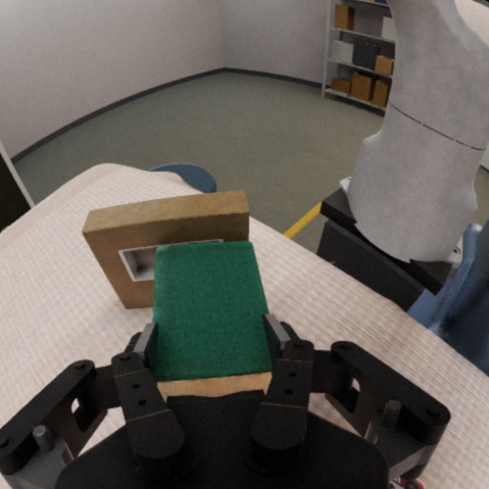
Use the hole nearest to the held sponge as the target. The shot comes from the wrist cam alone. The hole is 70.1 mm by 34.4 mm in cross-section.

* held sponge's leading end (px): [205, 258]
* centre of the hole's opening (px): [173, 261]
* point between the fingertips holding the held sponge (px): [211, 337]
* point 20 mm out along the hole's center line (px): [172, 282]
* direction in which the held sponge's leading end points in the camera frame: [-0.05, -0.76, 0.65]
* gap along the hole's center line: 3.5 mm
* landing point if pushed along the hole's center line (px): [204, 254]
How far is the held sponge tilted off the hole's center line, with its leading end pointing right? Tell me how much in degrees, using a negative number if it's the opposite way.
0
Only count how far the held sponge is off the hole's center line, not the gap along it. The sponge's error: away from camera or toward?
Toward the camera.
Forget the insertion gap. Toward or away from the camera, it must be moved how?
Away from the camera
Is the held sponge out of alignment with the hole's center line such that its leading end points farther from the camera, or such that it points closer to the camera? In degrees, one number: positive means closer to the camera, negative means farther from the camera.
-7
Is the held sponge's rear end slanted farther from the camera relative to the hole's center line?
no
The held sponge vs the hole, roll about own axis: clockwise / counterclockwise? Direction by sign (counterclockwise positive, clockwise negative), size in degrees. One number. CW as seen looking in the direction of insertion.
-3
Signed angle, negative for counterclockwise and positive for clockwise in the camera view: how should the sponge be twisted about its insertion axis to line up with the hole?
-3°
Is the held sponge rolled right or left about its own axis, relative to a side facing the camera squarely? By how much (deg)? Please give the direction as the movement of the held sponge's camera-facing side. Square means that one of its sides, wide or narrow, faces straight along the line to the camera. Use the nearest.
0°
